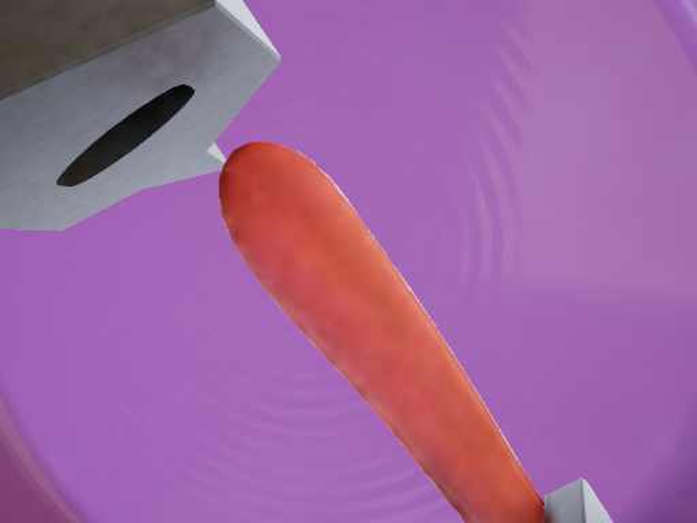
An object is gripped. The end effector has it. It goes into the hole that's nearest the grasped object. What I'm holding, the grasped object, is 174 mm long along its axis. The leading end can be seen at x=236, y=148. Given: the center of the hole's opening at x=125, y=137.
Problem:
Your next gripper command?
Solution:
Swing the object's rear end 5° towards the camera, pivoting on its leading end. Shift the object 13 mm left and 5 mm towards the camera. Then push it straight in.
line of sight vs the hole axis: 67°
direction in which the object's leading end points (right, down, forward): [-0.57, -0.82, -0.01]
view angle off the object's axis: 78°
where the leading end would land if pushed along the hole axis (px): x=206, y=102
